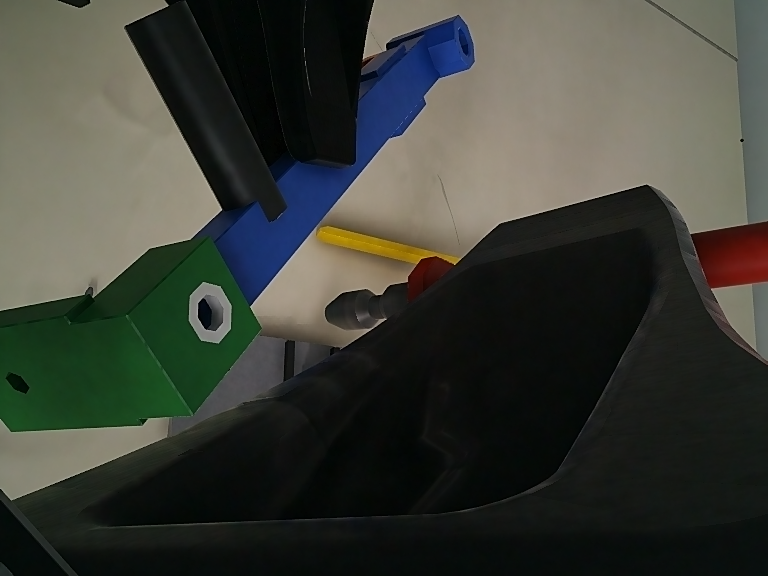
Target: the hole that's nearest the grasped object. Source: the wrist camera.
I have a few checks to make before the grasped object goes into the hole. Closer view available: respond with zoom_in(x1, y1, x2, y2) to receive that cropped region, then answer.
zoom_in(40, 160, 450, 570)
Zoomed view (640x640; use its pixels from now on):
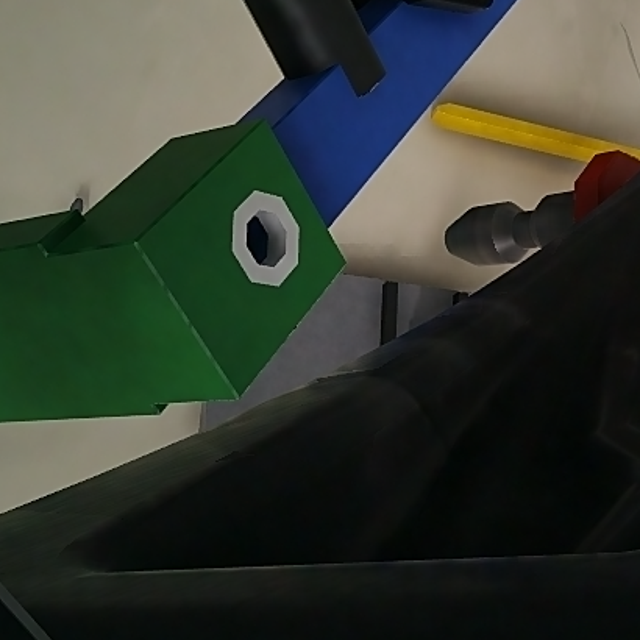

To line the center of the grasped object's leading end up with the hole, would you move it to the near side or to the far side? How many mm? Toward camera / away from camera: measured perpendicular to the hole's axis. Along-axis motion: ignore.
7.0 mm to the far side

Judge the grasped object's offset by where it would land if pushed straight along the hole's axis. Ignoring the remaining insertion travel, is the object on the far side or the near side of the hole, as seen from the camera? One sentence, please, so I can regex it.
It is on the near side.

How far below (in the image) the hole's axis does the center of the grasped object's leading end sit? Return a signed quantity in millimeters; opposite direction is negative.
3.0

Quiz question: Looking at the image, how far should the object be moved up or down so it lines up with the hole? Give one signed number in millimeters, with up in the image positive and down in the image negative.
+3.0 mm

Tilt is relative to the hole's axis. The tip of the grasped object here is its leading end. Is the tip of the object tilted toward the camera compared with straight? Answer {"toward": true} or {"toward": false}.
{"toward": false}

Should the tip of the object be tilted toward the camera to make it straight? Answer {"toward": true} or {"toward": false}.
{"toward": true}
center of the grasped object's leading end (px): (453, 240)
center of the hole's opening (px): (266, 238)
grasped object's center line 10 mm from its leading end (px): (532, 229)
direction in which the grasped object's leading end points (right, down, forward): [-0.80, 0.13, 0.59]

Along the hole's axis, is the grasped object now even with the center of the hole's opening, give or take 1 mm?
no
